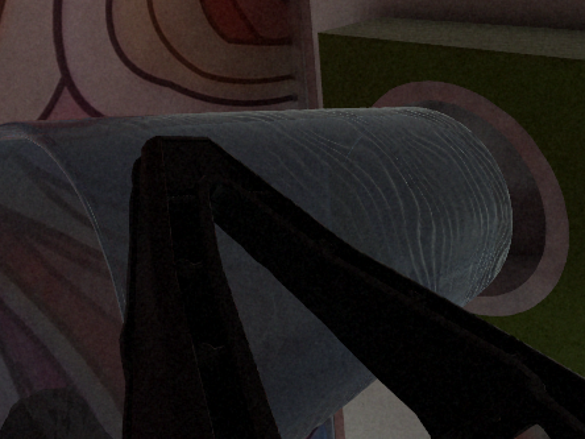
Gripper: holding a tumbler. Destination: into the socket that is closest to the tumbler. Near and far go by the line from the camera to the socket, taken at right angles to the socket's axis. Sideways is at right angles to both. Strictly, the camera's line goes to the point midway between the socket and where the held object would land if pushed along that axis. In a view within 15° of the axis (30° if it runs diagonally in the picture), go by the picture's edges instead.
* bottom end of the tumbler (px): x=419, y=202
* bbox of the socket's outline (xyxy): [367, 100, 545, 296]
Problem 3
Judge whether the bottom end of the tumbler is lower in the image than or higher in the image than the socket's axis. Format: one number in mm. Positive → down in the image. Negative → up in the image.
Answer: -3.5
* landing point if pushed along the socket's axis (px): x=442, y=188
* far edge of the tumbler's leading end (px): x=355, y=239
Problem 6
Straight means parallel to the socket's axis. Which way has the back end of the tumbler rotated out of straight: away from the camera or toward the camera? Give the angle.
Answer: Toward the camera, 11°
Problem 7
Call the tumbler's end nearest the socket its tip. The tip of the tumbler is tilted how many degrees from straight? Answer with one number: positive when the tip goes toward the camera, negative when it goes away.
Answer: -11°
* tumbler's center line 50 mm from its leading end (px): x=329, y=235
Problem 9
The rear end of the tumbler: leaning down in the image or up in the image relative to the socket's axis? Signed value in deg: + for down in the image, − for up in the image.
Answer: -6
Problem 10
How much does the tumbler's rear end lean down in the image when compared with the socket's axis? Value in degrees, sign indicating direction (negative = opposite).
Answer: -6
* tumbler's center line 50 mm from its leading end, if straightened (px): x=319, y=262
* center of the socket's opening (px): x=445, y=198
